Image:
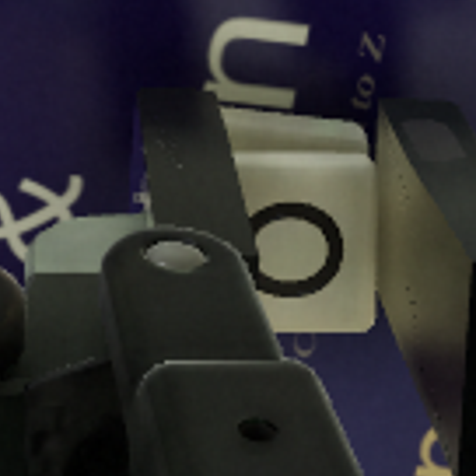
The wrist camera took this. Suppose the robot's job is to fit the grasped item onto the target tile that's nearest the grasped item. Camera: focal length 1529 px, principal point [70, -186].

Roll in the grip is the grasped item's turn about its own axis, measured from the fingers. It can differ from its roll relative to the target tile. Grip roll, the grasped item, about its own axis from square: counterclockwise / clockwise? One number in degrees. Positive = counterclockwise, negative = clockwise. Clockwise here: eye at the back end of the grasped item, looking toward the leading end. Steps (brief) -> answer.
Across its leading end, its midline runs from [198, 235] to [370, 235]
Square in the fingers, that would run from [198, 232] to [370, 238]
So it's rolled about 2° counterclockwise
Answer: 2
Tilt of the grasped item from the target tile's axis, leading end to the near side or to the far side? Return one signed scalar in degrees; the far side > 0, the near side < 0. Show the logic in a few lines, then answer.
If it were straight, the grasped item would be seen about 35° from end-on
It's seen about 22° from end-on
Its back end leans 35 - 22 = 13° to the near side, so its leading end points to the far side
Answer: 13
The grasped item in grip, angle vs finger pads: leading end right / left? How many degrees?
0°
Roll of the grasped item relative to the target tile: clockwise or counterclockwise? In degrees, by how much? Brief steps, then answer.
Across its leading end, its midline runs from [198, 235] to [370, 235]
Matched to the target tile, that would run from [199, 224] to [369, 247]
So it's rolled about 8° counterclockwise
Answer: 8° counterclockwise
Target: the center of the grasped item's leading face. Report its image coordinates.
[284, 235]
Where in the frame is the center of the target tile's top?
[275, 205]
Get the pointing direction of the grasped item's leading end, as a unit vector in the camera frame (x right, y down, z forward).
[-0.01, -0.09, 1.00]
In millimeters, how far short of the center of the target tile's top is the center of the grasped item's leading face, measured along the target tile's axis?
6.5 mm
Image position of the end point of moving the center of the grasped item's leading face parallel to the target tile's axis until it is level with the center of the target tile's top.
[275, 203]
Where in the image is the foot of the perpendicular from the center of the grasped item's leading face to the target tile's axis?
[285, 237]
